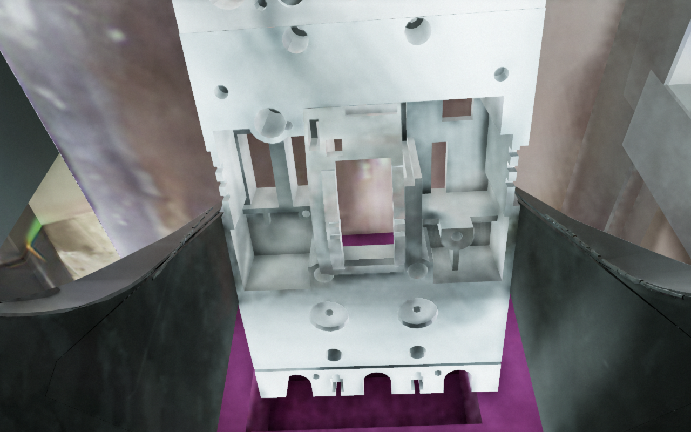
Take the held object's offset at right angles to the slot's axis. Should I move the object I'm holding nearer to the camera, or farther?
I should move it nearer.

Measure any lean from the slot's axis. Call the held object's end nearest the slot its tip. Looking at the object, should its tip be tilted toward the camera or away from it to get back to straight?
away

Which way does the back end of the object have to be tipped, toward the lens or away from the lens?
Toward the lens

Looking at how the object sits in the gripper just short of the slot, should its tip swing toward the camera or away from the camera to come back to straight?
Its tip should swing 13.0° away from the camera.

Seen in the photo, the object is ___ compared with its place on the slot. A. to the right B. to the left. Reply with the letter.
A

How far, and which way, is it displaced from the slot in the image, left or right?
6 mm right
